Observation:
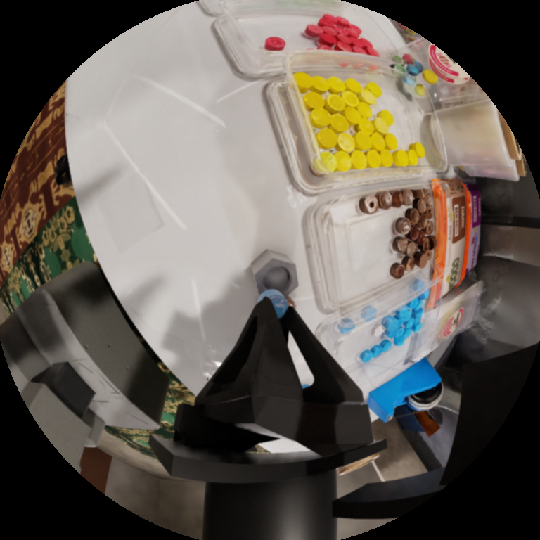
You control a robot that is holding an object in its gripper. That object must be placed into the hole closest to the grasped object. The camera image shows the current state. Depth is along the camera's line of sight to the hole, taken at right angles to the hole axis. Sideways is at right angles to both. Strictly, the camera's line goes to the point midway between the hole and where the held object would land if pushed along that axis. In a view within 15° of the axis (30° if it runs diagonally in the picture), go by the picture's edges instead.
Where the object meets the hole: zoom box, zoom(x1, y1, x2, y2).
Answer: zoom(220, 250, 320, 350)
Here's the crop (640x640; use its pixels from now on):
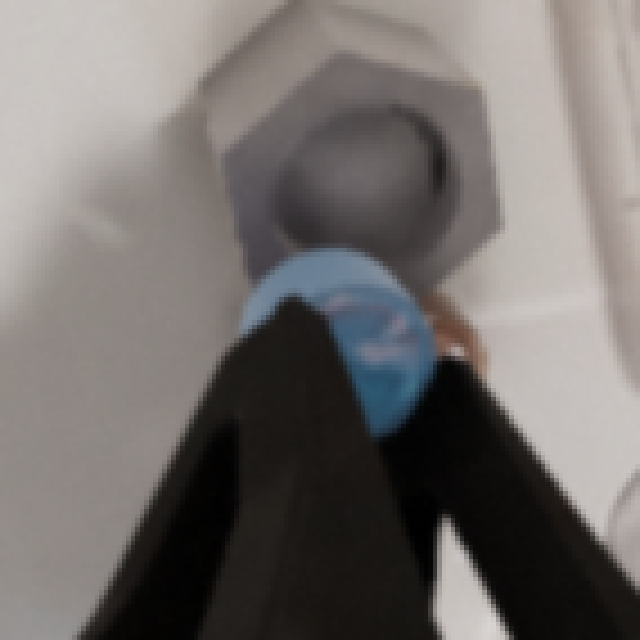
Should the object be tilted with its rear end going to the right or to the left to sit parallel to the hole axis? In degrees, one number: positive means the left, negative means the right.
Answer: 5
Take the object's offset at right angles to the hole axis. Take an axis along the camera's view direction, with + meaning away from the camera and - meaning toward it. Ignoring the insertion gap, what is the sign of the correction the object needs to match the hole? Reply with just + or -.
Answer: -
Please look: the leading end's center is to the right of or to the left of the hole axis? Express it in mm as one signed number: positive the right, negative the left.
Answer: -10.9
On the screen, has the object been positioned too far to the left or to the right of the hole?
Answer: It has been positioned too far to the left.
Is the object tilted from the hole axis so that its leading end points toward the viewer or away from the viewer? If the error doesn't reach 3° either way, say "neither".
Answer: neither
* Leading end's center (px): (322, 324)
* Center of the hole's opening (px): (366, 194)
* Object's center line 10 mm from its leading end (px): (345, 364)
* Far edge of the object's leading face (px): (352, 388)
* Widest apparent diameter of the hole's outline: 197 px
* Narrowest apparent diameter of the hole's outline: 177 px
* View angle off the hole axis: 25°
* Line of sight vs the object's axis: 30°
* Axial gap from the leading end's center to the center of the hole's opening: 10.1 mm
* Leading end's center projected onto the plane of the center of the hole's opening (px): (307, 285)
